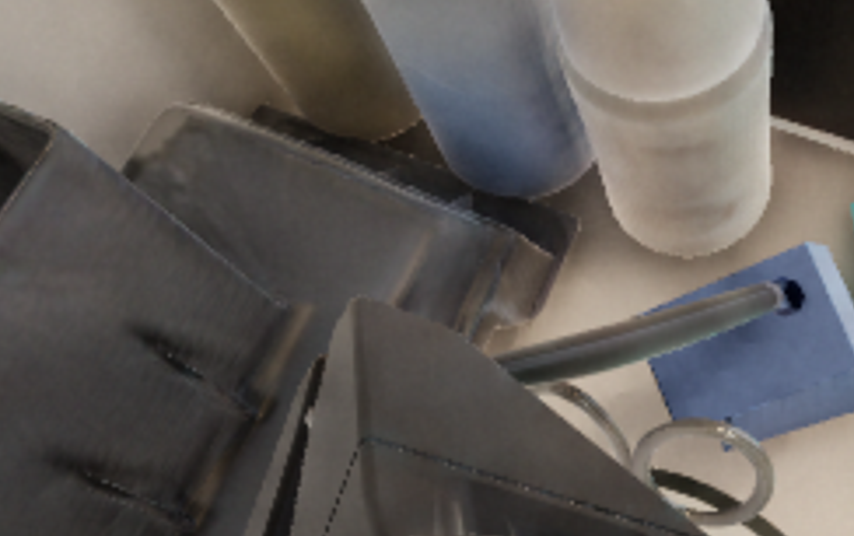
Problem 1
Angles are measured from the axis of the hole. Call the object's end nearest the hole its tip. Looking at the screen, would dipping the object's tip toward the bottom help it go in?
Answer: Yes
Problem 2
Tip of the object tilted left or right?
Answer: Right
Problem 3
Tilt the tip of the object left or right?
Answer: Left
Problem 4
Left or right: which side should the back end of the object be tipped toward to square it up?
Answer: Right
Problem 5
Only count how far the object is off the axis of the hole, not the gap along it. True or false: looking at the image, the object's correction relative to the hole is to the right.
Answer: True
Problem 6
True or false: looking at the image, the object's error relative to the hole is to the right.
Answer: False
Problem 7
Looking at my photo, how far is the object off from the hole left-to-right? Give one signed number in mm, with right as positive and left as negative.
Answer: -2 mm
